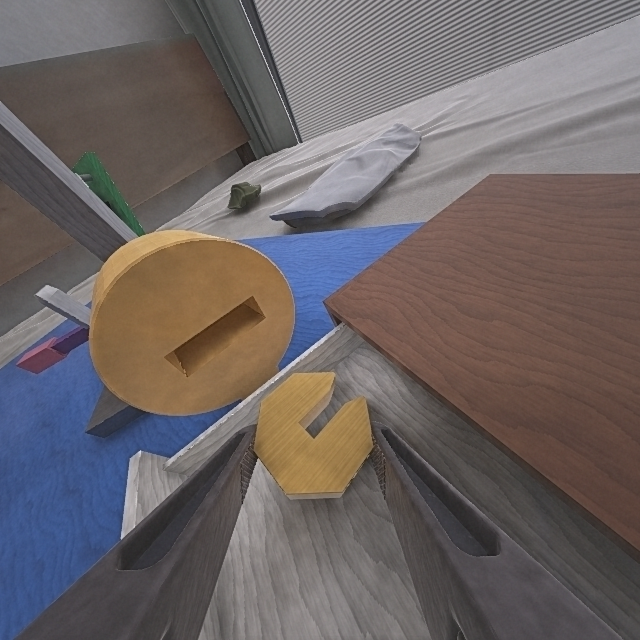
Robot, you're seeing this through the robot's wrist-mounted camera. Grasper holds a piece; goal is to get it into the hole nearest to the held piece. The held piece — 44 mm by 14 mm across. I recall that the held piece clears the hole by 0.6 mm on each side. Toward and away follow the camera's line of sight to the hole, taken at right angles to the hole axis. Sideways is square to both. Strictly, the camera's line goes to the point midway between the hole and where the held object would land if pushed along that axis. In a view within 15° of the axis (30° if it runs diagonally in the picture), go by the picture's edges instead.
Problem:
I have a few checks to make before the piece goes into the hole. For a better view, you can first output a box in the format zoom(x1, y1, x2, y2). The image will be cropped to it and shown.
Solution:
zoom(110, 260, 400, 550)
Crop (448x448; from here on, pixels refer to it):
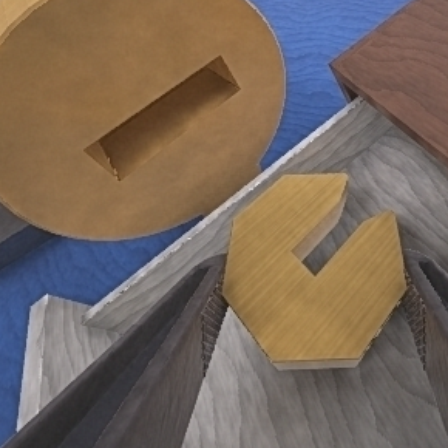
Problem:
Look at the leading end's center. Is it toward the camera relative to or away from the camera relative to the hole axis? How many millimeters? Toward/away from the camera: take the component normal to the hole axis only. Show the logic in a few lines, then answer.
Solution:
Leading end at (262, 206), hole at (172, 115)
Gap along the axis ≈ 29.6 mm
Pushed straight in, it lands at (217, 160)
Its miss has a component of 62.9 px away from the camera
Scale that way ≈ 2.47 px/mm
Offset = 62.9 / 2.47 = 25.5 mm
Final answer: Away, 25.5 mm
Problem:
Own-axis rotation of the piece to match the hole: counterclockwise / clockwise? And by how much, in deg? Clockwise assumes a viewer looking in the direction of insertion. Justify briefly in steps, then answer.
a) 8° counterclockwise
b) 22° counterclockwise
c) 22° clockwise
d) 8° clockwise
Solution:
Across its leading end, its midline runs from (233, 232) to (289, 183)
Matched to the hole, that would run from (234, 234) to (288, 180)
So it's rolled about 8° clockwise
Final answer: a
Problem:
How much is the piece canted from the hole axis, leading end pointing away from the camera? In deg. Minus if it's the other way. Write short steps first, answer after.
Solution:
If it were straight, the piece would be seen about 51° from end-on
It's seen about 65° from end-on
Its back end leans 65 - 51 = 14° away from the camera, so its leading end points toward the camera
Final answer: -14
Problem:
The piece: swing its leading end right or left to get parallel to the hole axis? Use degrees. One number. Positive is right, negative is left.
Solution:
0
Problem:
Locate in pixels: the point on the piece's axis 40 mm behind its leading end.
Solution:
(368, 314)
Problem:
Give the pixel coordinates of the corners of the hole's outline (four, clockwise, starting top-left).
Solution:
(82, 150), (220, 54), (240, 89), (119, 181)
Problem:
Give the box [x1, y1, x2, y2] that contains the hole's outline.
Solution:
[82, 54, 240, 181]
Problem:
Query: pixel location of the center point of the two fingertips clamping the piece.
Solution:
(315, 271)
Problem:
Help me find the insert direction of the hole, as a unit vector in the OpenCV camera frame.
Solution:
[-0.67, -0.33, 0.67]
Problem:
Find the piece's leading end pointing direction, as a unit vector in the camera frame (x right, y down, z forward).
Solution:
[-0.73, -0.49, 0.48]
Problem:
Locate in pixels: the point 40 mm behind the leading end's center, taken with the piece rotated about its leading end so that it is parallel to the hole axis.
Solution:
(362, 307)
